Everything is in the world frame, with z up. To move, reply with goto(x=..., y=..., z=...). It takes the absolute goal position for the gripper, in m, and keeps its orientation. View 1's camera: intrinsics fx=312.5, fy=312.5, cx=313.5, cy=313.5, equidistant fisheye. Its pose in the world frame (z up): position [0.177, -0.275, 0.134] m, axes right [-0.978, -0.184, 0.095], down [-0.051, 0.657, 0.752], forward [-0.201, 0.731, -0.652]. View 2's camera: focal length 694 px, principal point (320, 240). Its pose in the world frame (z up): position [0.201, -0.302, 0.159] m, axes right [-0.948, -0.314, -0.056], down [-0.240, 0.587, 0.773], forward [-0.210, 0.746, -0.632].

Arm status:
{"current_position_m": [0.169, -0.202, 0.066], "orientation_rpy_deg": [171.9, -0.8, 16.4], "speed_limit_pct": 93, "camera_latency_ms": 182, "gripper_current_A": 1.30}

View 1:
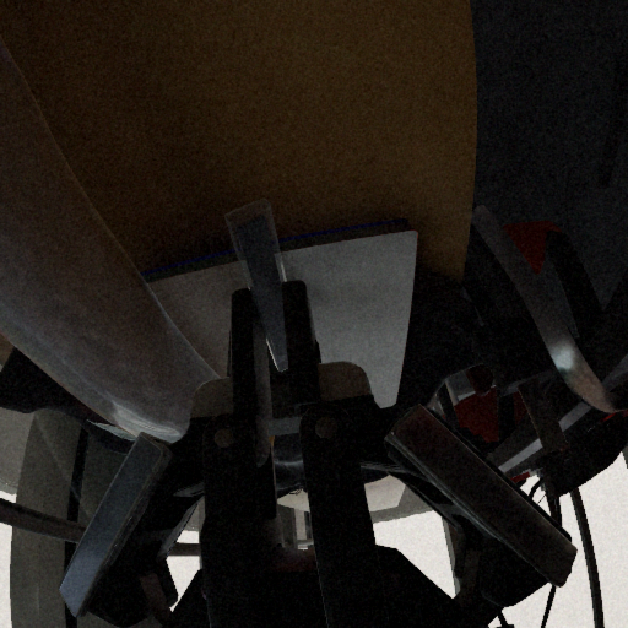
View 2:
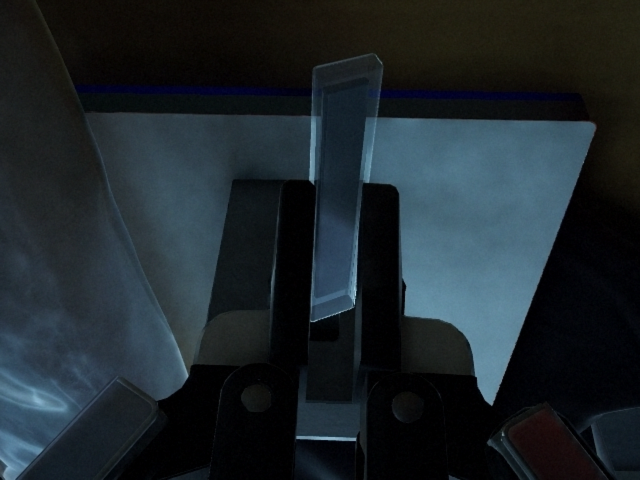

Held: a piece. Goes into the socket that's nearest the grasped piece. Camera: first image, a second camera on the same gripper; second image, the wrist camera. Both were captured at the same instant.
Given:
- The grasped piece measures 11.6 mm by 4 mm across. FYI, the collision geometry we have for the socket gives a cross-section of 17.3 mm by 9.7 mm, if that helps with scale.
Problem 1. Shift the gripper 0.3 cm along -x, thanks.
goto(x=0.166, y=-0.202, z=0.066)

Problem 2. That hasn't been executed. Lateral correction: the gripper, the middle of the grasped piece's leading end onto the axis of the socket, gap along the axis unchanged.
goto(x=0.175, y=-0.200, z=0.066)
